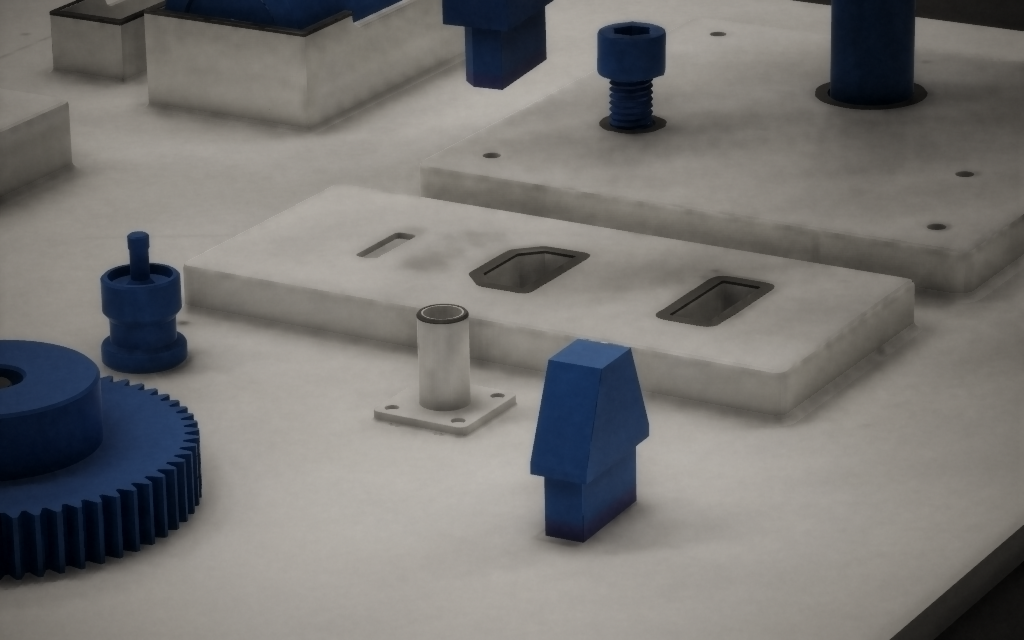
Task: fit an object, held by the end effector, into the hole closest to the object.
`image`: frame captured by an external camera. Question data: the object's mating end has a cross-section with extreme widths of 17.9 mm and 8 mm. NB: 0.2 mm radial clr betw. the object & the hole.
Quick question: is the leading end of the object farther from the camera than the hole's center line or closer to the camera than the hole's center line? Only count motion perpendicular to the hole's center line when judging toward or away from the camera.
farther
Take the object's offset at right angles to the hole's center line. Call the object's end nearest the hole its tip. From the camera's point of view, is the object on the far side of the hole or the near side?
The far side
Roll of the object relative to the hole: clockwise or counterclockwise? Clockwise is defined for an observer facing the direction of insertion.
counterclockwise
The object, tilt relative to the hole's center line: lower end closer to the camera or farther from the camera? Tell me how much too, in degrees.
farther, 1°
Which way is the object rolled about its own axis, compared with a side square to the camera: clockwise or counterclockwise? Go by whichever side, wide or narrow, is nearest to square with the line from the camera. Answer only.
clockwise
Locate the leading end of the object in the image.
[503, 72]
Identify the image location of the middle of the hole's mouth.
[524, 267]
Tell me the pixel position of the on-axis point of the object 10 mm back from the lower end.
[502, 16]
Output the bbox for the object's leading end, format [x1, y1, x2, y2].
[467, 57, 545, 90]
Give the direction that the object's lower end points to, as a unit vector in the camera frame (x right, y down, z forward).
[0.02, 0.93, 0.37]
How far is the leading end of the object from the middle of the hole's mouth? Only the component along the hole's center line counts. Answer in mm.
33.8 mm
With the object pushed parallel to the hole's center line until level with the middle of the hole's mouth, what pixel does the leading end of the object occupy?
[507, 261]
